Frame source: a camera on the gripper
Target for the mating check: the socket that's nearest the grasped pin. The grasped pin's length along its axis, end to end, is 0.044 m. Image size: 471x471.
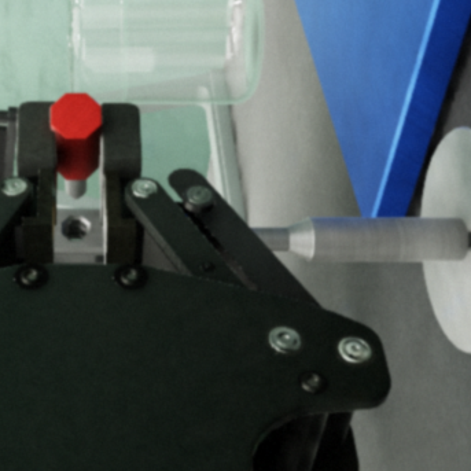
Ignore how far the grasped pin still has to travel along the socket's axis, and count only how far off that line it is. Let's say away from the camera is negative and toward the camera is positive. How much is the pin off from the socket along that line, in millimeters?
-5 mm

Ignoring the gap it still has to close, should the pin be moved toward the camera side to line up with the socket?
Yes

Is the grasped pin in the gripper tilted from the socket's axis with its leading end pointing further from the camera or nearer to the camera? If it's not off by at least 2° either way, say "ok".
further

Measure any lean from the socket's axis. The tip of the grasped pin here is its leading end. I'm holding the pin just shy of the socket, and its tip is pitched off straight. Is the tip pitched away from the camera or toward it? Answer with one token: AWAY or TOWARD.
AWAY
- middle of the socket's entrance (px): (75, 228)
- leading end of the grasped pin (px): (75, 194)
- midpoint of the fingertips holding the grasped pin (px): (78, 132)
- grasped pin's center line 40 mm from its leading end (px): (76, 123)
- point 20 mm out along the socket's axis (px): (76, 191)
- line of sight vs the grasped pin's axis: 21°
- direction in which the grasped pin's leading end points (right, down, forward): [0.02, 0.39, 0.92]
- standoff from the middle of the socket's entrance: 9 mm
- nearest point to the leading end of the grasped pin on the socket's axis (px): (75, 213)
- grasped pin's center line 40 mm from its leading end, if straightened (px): (77, 104)
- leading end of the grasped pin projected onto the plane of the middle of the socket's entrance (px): (75, 210)
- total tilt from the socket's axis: 6°
